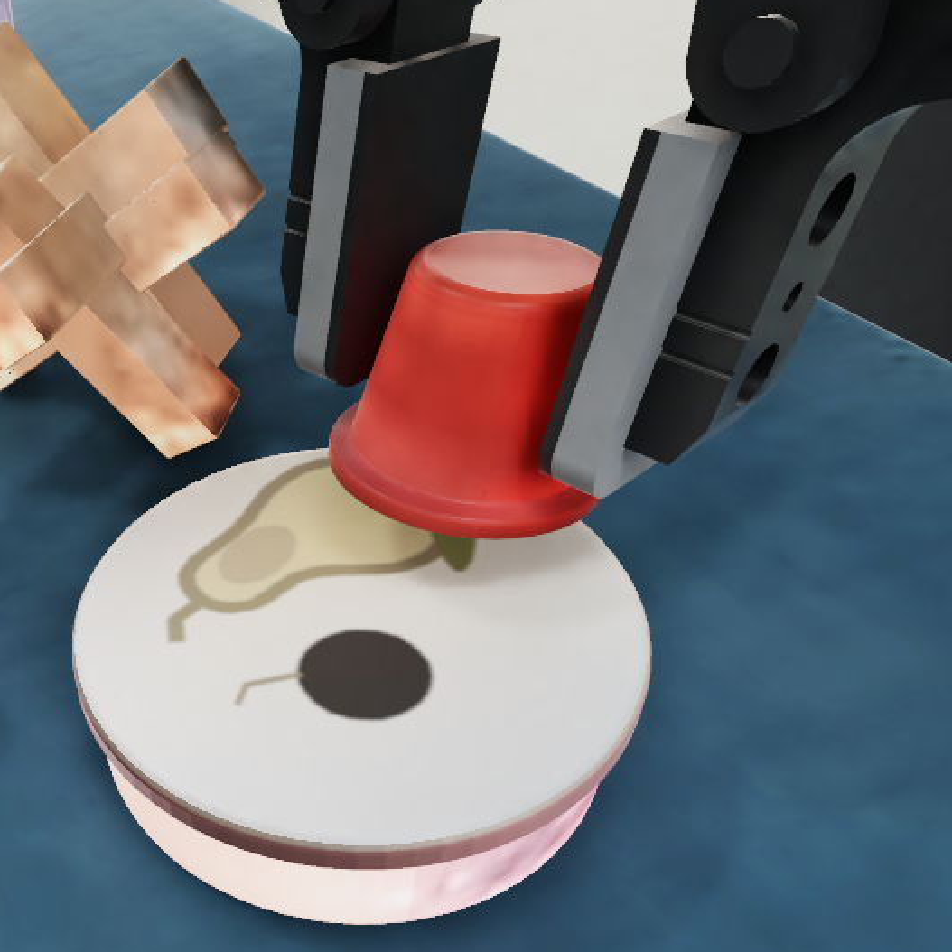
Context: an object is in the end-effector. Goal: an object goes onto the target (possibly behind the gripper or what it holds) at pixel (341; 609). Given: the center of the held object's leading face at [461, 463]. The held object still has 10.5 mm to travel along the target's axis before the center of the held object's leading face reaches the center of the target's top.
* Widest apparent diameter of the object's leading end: 278 px
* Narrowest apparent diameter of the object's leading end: 136 px
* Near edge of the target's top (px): [312, 842]
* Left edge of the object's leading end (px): [327, 449]
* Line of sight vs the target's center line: 45°
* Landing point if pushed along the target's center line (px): [453, 525]
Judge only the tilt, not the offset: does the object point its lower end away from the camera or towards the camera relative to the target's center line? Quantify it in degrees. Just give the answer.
7° towards
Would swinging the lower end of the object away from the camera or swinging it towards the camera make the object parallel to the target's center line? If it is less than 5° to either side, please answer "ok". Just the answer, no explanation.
Away
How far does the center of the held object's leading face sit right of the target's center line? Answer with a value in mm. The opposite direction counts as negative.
+13
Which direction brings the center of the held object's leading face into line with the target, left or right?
Left
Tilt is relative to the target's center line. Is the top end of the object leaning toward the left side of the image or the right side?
Right side
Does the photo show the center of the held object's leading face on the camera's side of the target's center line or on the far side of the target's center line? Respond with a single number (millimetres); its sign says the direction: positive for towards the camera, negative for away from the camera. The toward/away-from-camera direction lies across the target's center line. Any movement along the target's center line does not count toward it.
-17
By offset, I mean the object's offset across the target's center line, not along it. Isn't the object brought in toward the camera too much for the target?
No
